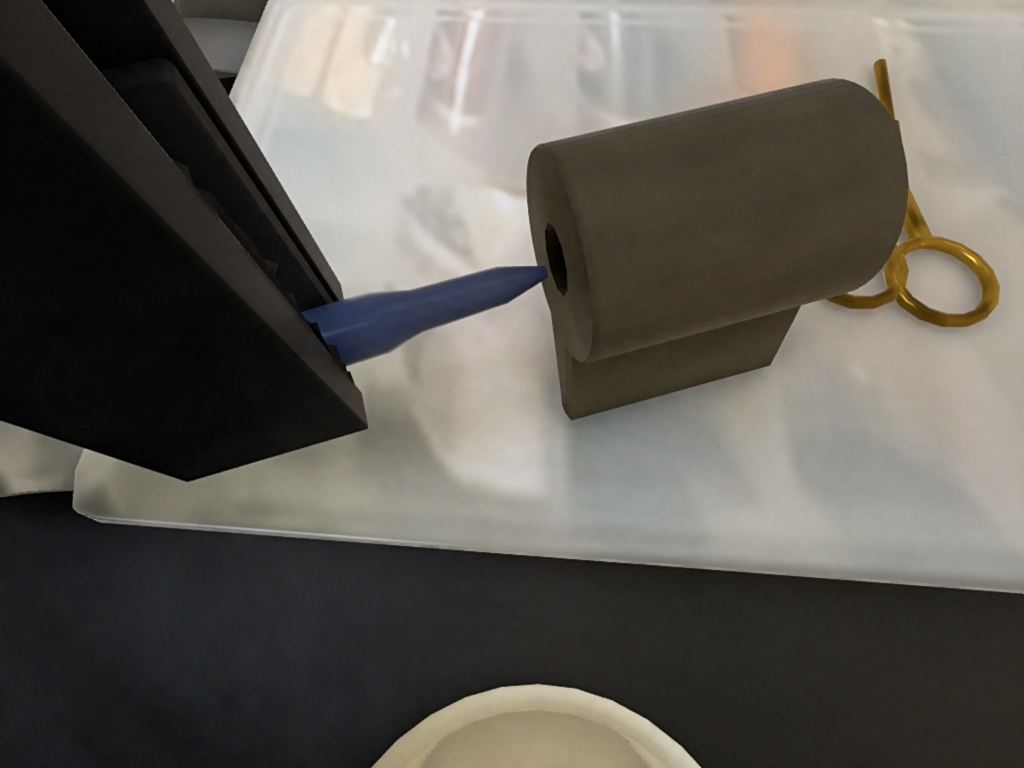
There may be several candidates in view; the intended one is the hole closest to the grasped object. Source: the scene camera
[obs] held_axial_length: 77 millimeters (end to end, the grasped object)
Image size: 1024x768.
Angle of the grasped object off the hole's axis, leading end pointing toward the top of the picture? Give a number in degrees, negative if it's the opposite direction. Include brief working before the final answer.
Leading end at (545, 271)
30 mm back along its center line: (362, 327)
If it were straight, that would be at (358, 318)
The difference has a component of 10.2 px toward the bottom of the picture
At about 6.58 px/mm, that's 10.2 / 6.58 = 1.6 mm
Its back end leans asin(1.6 / 30) = 3° that way, so its leading end points toward the top of the picture
So: +3
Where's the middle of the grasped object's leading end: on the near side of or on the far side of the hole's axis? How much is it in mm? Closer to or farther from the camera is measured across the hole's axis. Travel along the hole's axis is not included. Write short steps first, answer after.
Leading end at (545, 271), hole at (555, 259)
Gap along the axis ≈ 3.2 mm
Pushed straight in, it lands at (565, 266)
Its miss has a component of 7.4 px to the near side
Scale that way ≈ 1.4 px/mm
Offset = 7.4 / 1.4 = 5.3 mm
So: 5.3 mm to the near side
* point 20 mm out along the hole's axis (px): (439, 288)
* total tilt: 4 deg
